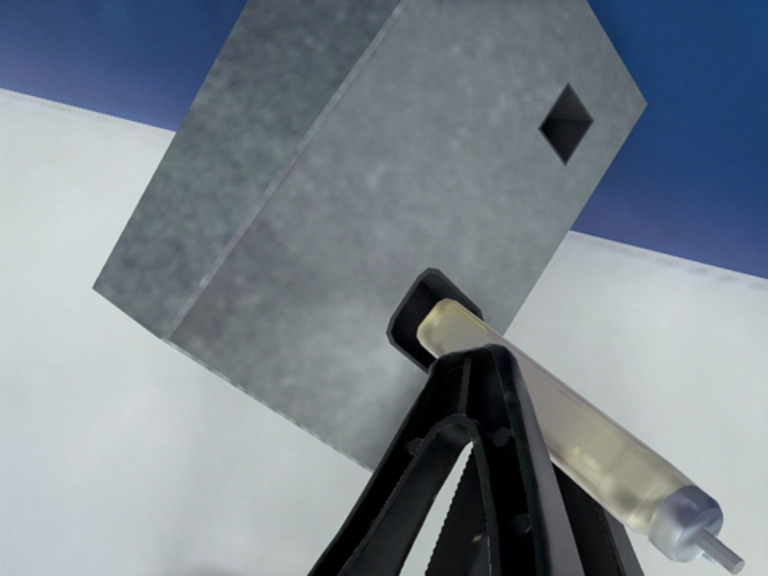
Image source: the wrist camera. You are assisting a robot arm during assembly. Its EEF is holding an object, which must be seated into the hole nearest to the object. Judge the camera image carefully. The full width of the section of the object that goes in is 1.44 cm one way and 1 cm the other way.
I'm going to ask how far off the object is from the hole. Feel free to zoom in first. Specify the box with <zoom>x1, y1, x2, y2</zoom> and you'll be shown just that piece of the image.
<zoom>360, 160, 740, 540</zoom>
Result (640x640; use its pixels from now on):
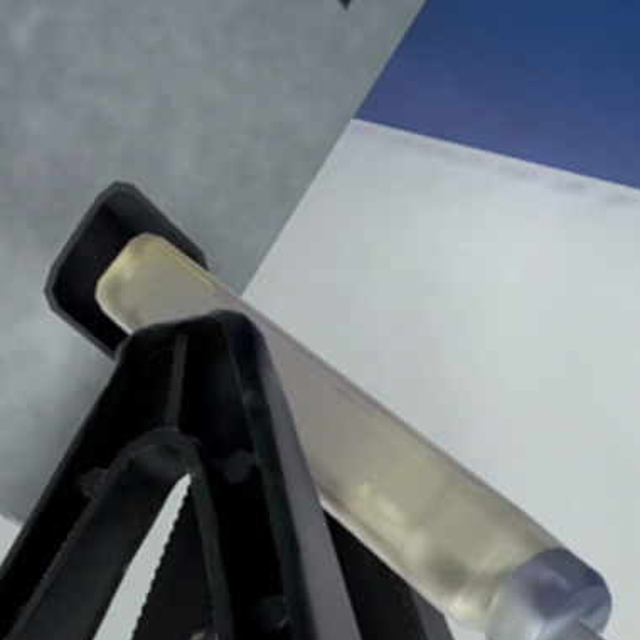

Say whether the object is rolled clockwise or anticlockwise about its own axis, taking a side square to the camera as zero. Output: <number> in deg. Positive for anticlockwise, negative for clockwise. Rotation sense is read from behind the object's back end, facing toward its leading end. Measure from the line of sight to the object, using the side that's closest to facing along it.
1

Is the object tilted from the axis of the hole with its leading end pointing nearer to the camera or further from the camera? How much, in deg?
Further, 2°

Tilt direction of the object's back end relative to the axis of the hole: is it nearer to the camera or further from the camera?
Nearer

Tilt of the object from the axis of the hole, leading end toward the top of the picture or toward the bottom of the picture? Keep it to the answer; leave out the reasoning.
Up

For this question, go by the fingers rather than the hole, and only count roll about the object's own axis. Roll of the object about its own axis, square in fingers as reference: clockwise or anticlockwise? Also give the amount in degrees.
Clockwise, 1°

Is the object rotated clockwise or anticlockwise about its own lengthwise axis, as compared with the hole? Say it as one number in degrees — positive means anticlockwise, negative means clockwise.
3

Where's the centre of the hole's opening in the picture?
(130, 280)

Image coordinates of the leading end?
(146, 284)

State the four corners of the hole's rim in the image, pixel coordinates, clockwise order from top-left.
(117, 178), (210, 268), (142, 375), (41, 293)

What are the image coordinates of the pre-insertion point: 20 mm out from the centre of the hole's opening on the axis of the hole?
(258, 333)

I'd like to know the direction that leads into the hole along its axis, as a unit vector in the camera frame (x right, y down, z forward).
[-0.59, -0.23, 0.77]

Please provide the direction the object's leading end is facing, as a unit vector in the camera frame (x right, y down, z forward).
[-0.47, -0.40, 0.79]

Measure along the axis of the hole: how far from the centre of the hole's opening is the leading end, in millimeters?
3 mm

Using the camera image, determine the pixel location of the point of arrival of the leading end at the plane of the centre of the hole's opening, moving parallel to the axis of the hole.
(130, 277)

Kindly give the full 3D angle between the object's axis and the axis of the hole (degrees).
12°
